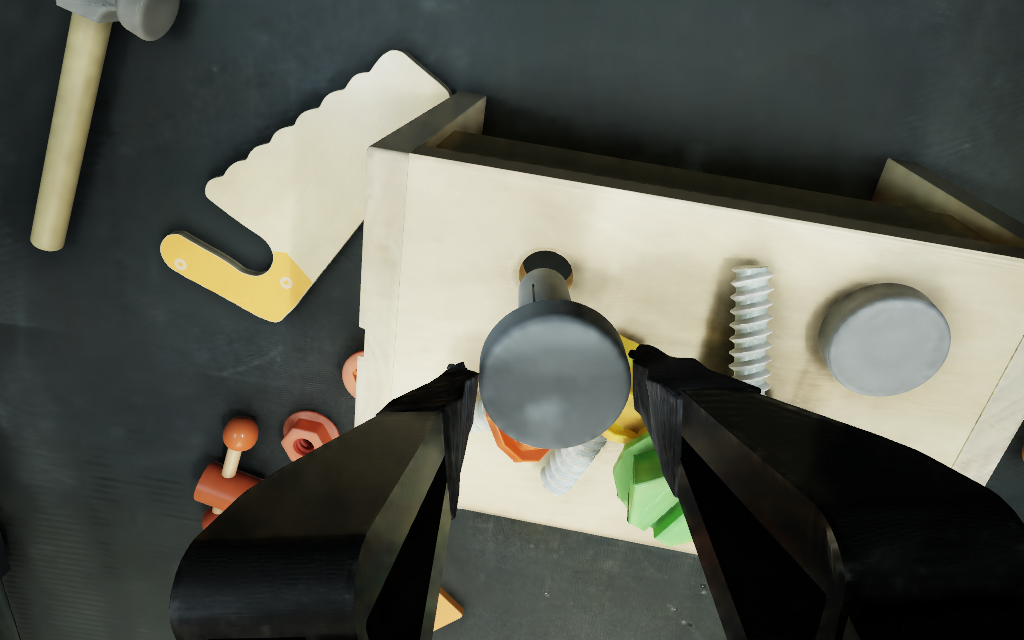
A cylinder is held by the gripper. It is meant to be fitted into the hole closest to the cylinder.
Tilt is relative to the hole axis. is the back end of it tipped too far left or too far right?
right
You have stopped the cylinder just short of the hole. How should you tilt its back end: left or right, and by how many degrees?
Left, 7°
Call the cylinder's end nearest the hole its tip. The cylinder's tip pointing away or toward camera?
away
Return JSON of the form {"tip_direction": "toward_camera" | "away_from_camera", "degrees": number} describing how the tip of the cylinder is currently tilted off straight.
{"tip_direction": "away_from_camera", "degrees": 3}
